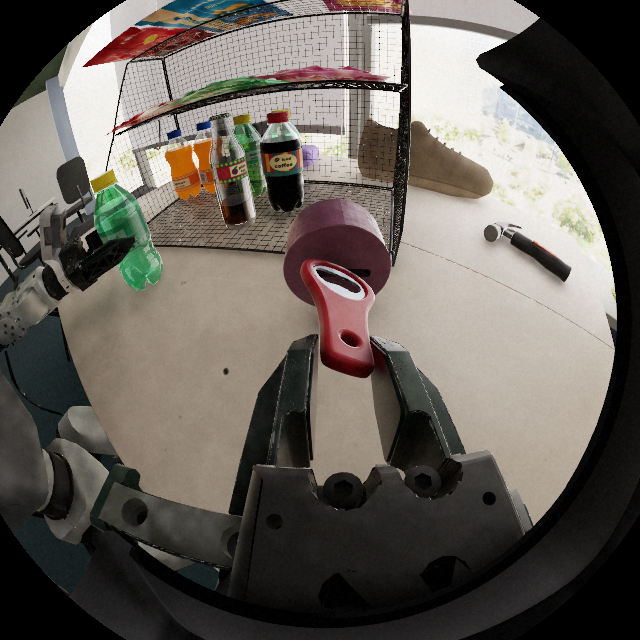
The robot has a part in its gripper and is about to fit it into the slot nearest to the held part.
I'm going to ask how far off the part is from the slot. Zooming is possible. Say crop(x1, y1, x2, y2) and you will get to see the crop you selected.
crop(170, 200, 460, 490)
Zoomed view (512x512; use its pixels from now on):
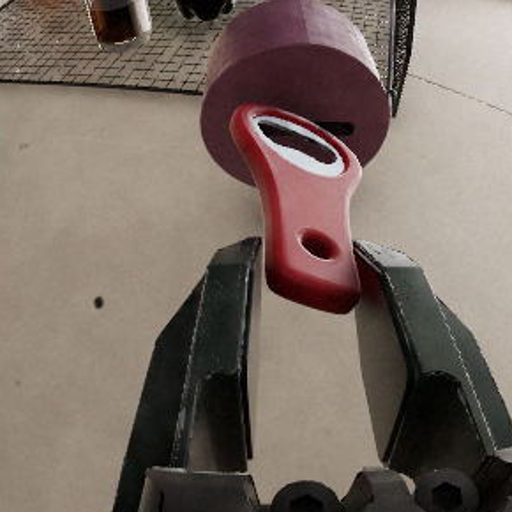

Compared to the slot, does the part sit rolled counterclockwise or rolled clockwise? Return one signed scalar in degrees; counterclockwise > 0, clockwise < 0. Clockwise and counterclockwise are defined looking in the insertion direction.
-23

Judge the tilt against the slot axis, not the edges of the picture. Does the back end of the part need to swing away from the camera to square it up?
Yes

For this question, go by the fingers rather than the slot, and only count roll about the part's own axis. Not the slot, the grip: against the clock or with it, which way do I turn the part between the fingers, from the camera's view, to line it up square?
against

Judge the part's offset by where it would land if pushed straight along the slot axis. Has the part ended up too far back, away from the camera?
No

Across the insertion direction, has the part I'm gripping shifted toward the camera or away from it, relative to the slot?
It has shifted toward the camera.

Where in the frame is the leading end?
(294, 119)

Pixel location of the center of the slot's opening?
(296, 128)

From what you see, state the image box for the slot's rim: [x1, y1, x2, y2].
[237, 120, 354, 136]

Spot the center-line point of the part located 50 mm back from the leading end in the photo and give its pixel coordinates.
(302, 182)

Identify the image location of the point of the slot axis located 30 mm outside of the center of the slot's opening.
(301, 180)

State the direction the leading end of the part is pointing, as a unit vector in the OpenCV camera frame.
[0.01, -0.54, 0.84]

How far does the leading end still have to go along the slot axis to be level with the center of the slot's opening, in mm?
7.7 mm

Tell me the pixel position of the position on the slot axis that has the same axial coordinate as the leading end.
(297, 140)

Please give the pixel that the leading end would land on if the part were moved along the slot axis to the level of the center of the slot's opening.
(292, 107)

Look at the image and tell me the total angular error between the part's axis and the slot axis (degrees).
17°
